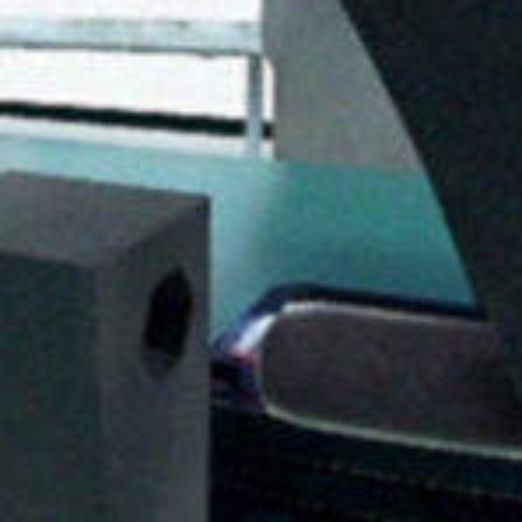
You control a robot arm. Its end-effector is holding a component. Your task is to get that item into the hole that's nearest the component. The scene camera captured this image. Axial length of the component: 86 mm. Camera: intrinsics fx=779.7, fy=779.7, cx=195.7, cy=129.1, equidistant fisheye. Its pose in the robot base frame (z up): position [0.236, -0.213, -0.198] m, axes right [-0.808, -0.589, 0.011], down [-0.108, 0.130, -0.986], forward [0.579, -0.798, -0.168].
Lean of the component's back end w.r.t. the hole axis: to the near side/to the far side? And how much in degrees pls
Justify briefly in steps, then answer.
If it were straight, the component would be seen about 74° from end-on
It's seen about 75° from end-on
Its back end leans 75 - 74 = 1° to the far side, so its leading end points to the near side
So: 1° to the far side
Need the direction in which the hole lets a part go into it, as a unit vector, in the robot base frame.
[0.98, 0.20, 0.00]
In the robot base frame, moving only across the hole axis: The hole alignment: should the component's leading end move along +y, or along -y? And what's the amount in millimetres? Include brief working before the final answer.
Move toward the bottom of the picture ≈ -1.1 mm, along [-0.09, 0.44, -0.89]
Move to the far side ≈ 7.1 mm, along [0.18, -0.87, -0.45]
y: -1.1 × 0.44 + 7.1 × -0.87 = -6.7 mm
So: 6.7 mm -y
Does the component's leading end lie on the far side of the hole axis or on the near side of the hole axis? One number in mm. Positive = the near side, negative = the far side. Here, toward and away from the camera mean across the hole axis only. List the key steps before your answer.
Leading end at (266, 356), hole at (168, 325)
Gap along the axis ≈ 12.5 mm
Pushed straight in, it lands at (135, 330)
Its miss has a component of 31.9 px to the near side
Scale that way ≈ 4.48 px/mm
Offset = 31.9 / 4.48 = 7.1 mm
So: 7.1
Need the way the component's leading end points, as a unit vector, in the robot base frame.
[0.98, 0.22, 0.00]
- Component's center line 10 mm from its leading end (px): (384, 375)
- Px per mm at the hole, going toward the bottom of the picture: 10.1
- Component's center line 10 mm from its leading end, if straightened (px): (383, 376)
